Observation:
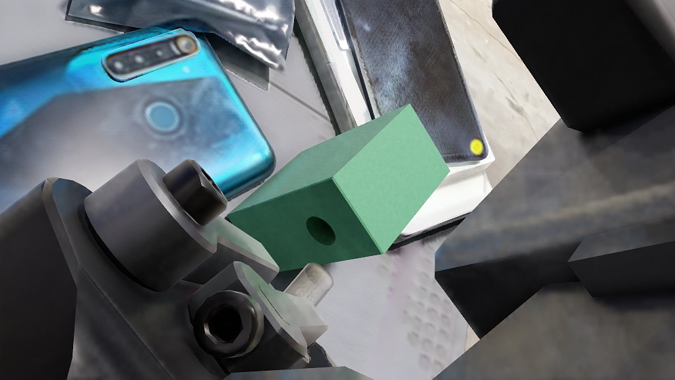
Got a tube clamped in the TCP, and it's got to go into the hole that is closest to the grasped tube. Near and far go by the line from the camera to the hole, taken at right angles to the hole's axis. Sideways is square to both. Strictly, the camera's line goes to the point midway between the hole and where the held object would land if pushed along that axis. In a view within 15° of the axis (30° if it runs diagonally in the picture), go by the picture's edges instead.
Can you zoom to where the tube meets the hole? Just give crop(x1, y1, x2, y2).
crop(290, 190, 430, 330)
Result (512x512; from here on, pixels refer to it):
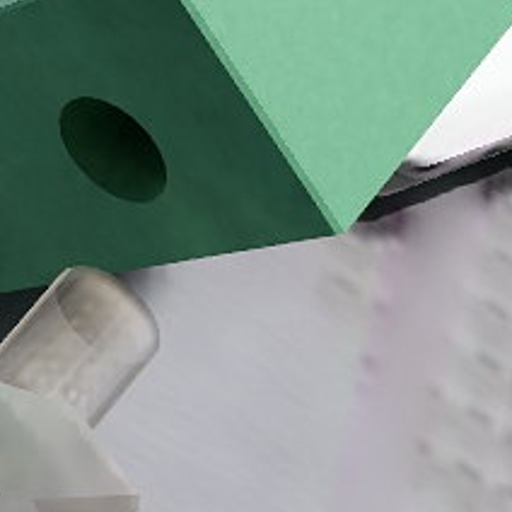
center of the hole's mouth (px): [112, 150]
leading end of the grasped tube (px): [107, 315]
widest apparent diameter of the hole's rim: 131 px
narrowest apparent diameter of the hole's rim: 74 px
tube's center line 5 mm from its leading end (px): [75, 352]
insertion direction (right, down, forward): [0.55, -0.55, 0.62]
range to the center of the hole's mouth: 18.2 cm
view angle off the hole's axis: 56 degrees
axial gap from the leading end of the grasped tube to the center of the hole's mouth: 13 mm
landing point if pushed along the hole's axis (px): [192, 219]
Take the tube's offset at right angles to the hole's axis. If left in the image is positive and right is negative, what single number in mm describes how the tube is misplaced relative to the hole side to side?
-10 mm
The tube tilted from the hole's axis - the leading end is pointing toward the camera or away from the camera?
away
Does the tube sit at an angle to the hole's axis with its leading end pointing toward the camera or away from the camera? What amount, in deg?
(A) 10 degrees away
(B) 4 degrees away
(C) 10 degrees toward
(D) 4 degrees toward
B
